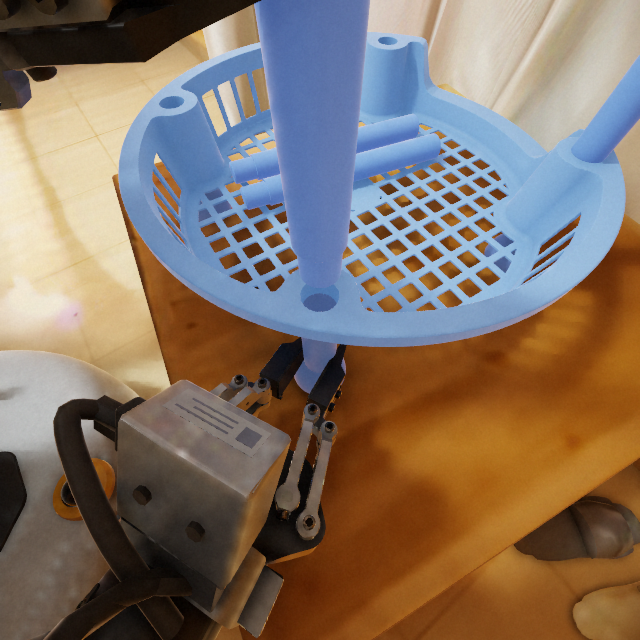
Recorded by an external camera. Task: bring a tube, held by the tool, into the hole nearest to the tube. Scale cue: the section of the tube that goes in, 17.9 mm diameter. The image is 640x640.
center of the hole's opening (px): [319, 295]
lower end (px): [320, 271]
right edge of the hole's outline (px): [339, 295]
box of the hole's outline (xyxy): [300, 279, 339, 311]
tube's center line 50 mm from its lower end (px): [317, 167]
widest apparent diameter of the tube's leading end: 42 px
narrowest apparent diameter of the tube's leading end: 34 px
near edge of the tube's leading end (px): [320, 289]
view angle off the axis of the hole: 34°
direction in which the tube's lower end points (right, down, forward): [0.02, 0.45, 0.89]
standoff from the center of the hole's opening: 19 mm
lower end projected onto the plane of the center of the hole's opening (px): [320, 296]
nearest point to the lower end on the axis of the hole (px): [319, 270]

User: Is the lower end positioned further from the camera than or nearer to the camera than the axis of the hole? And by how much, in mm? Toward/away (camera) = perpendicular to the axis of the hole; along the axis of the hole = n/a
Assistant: nearer, 1 mm

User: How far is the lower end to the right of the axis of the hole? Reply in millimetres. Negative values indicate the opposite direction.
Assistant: 0

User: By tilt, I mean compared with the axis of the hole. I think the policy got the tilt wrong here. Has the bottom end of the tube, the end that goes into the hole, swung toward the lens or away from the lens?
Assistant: away
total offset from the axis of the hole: 1 mm
